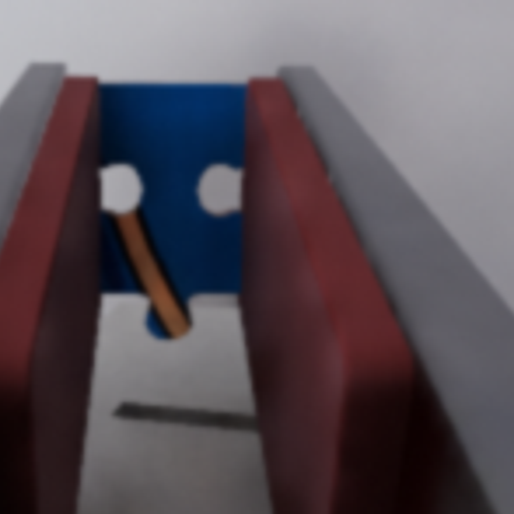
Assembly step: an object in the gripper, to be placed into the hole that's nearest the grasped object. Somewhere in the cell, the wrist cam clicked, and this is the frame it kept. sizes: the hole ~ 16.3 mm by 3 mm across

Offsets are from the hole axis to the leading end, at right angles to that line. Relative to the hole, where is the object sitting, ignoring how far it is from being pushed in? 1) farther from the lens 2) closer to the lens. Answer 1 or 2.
1
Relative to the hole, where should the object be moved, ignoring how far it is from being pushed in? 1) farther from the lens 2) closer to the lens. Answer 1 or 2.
2
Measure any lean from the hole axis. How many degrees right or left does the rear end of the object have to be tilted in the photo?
4° left.
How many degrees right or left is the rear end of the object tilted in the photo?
4° right.
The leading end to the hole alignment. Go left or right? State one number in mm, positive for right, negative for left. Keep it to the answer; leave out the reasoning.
1.9
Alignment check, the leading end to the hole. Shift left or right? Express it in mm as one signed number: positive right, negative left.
1.9
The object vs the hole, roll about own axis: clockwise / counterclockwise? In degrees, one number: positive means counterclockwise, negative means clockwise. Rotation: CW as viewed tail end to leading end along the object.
21
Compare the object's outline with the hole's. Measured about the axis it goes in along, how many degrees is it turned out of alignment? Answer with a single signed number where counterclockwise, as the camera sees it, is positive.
+21 degrees
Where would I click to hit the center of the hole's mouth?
(194, 417)
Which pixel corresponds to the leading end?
(168, 336)
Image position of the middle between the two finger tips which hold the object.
(171, 188)
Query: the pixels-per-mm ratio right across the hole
10.4
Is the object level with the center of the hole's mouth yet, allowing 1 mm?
No
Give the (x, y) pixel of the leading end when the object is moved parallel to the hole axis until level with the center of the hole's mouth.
(173, 407)
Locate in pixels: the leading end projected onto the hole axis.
(189, 345)
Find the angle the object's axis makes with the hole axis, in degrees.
5°
